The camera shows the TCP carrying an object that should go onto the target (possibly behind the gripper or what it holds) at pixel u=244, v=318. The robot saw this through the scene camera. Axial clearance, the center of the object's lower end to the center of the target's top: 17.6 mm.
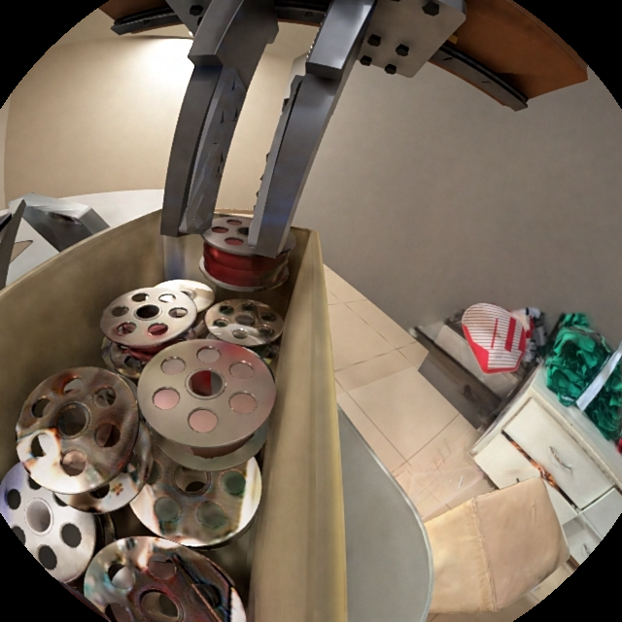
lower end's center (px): (244, 266)
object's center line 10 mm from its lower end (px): (248, 235)
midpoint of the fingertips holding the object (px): (226, 237)
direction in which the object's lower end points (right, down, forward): [-0.24, 0.77, 0.59]
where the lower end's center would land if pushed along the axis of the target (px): (239, 316)
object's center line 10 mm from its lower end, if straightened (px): (248, 233)
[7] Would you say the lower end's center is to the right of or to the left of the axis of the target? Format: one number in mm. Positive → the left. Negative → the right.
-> +1.8
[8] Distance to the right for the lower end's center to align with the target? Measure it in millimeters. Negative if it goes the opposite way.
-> +1.8
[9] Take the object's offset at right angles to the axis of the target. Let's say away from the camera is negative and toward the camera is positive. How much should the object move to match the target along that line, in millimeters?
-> +1.0 mm
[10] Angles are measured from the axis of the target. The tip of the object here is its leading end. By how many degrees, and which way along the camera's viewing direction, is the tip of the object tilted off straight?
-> 6° away from the camera
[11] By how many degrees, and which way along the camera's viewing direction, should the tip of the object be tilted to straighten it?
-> 6° toward the camera
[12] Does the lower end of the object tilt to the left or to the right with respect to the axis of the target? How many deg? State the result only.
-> 0 degrees
